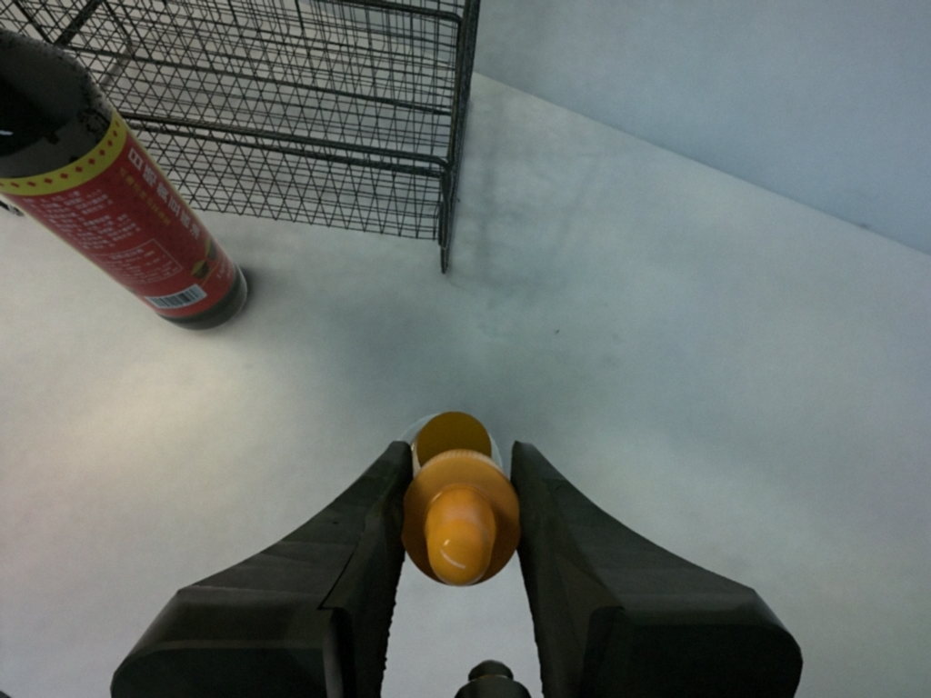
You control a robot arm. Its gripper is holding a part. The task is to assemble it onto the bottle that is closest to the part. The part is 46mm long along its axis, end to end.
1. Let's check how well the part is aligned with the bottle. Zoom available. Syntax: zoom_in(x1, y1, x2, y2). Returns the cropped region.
zoom_in(280, 350, 620, 690)
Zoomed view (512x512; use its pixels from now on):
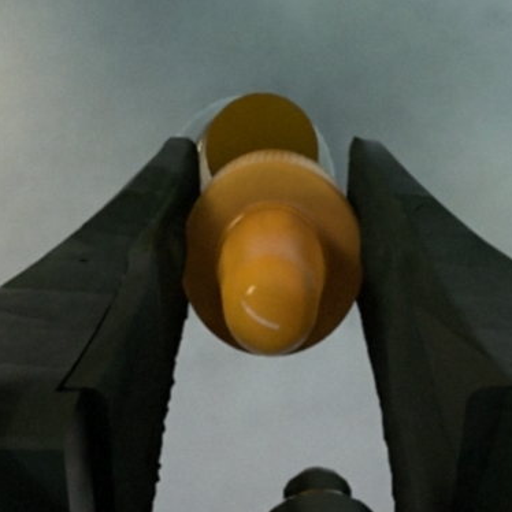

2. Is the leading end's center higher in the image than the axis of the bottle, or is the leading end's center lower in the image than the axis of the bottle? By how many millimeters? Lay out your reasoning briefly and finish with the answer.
Leading end at (272, 232), bottle at (262, 148)
Gap along the axis ≈ 13.3 mm
Pushed straight on, it lands at (268, 234)
Its miss has a component of 85.8 px down in the image
Scale that way ≈ 4.83 px/mm
Offset = 85.8 / 4.83 = 17.8 mm
=> lower, 17.8 mm

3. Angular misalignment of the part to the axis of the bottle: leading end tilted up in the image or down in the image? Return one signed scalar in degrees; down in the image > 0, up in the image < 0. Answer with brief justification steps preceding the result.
Leading end at (272, 232)
30 mm back along its center line: (271, 276)
If it were straight, that would be at (288, 227)
The difference has a component of 49.8 px down in the image
At about 7.56 px/mm, that's 49.8 / 7.56 = 6.6 mm
Its top leans asin(6.6 / 30) = 13° that way, so its leading end points up in the image
=> -13

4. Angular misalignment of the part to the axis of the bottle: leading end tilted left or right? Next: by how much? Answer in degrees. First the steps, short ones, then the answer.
Leading end at (272, 232)
30 mm back along its center line: (271, 276)
If it were straight, that would be at (288, 227)
The difference has a component of 16.7 px left
At about 6.95 px/mm, that's 16.7 / 6.95 = 2.4 mm
Its top leans asin(2.4 / 30) = 5° that way, so its leading end points right
=> right, 5°

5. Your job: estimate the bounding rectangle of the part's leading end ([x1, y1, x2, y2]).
[191, 149, 353, 319]

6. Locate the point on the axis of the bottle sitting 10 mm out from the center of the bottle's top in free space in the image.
(265, 140)

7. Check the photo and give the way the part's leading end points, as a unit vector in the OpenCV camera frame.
[0.00, 0.17, 0.99]

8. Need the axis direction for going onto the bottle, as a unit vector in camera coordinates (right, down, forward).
[-0.09, 0.38, 0.92]
